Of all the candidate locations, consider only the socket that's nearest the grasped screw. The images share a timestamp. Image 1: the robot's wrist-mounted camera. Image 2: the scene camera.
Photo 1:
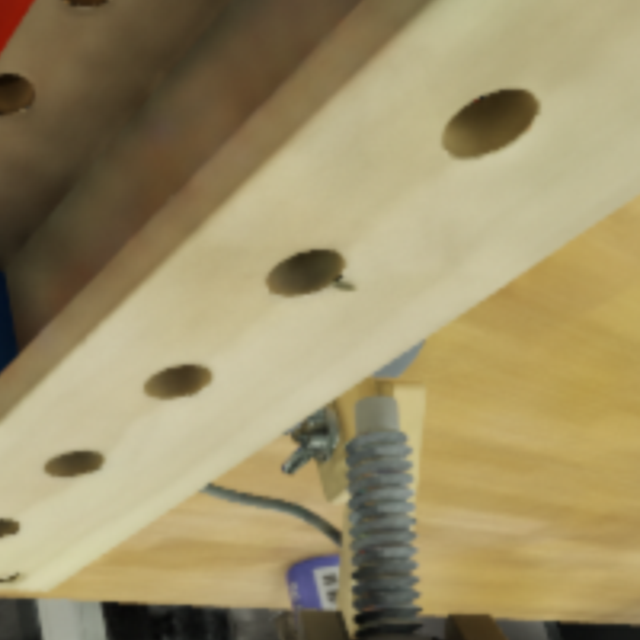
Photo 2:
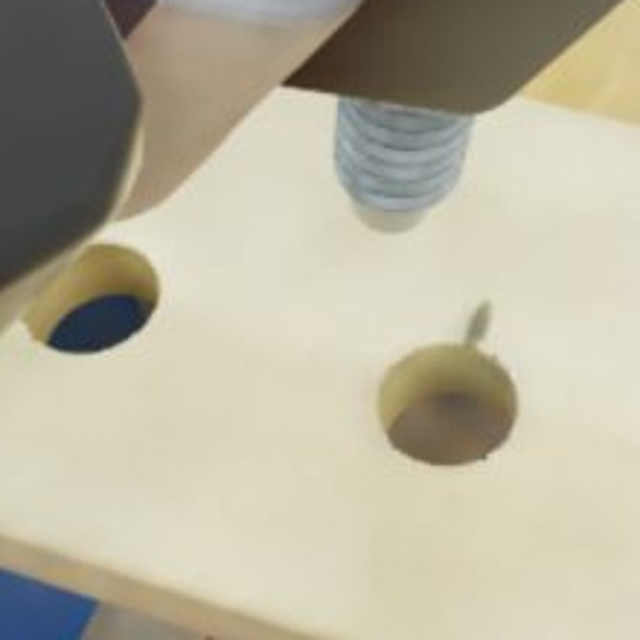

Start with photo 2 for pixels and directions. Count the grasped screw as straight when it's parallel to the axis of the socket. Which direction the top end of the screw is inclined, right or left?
It is inclined to the right.

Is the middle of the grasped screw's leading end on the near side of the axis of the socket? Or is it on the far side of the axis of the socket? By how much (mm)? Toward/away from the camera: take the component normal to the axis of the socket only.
Far side, 4 mm

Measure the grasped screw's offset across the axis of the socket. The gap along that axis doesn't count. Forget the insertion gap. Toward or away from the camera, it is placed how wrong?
Too far away from the camera

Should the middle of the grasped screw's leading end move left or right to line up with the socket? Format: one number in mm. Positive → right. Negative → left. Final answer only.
4

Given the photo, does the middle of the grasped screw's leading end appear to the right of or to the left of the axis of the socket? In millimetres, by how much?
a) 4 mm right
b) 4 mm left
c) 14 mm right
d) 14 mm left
b

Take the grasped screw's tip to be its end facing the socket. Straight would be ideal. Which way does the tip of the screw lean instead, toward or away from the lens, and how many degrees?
Away from the lens, 9°
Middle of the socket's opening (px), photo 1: [306, 274]
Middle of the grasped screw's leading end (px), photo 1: [375, 402]
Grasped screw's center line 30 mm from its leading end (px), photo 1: [385, 576]
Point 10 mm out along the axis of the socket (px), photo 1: [319, 322]
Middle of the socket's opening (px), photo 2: [447, 401]
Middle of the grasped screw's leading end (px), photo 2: [389, 200]
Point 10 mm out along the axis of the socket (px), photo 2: [445, 348]
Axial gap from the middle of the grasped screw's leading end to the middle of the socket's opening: 28 mm
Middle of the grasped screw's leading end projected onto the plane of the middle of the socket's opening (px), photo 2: [403, 371]
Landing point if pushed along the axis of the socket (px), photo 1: [335, 259]

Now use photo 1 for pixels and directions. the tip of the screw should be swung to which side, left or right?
left

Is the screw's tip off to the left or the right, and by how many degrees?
The right, 12°
